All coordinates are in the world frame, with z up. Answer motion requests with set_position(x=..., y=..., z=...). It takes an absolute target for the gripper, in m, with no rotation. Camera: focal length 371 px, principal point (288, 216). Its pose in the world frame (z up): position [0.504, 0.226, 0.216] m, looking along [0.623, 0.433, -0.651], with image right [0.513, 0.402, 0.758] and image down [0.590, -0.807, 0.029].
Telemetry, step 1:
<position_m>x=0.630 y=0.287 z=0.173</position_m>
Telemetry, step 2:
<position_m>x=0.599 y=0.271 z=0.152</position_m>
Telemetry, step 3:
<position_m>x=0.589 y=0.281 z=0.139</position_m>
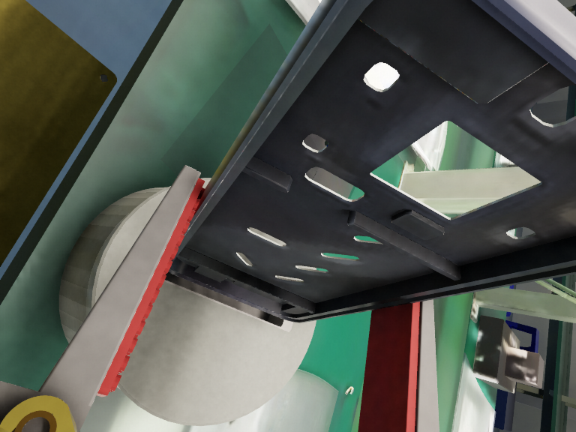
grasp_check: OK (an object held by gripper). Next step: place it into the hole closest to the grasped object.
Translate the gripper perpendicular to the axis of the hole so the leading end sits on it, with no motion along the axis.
set_position(x=0.589, y=0.279, z=0.139)
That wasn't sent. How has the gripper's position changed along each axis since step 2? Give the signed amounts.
x=-0.010 y=0.010 z=-0.013
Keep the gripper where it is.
set_position(x=0.589, y=0.281, z=0.139)
